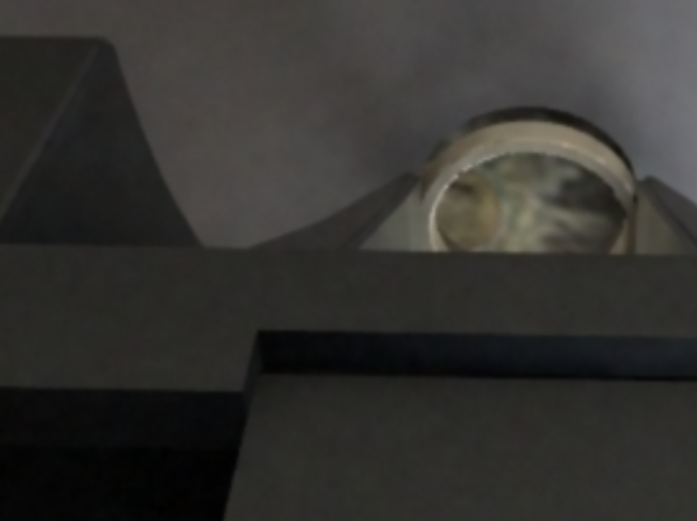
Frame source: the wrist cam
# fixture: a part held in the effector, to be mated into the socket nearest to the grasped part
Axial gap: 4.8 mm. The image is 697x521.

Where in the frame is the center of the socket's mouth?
(528, 195)

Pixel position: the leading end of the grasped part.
(529, 212)

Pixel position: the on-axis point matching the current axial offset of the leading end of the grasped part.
(528, 223)

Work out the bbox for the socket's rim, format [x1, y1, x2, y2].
[420, 107, 637, 279]

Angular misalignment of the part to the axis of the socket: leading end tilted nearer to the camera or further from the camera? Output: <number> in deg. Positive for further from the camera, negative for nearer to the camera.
0

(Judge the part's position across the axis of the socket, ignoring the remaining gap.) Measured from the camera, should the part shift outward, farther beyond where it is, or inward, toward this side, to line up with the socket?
Outward

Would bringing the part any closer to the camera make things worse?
Yes

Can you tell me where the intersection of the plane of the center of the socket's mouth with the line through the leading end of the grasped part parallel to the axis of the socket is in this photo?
(529, 184)
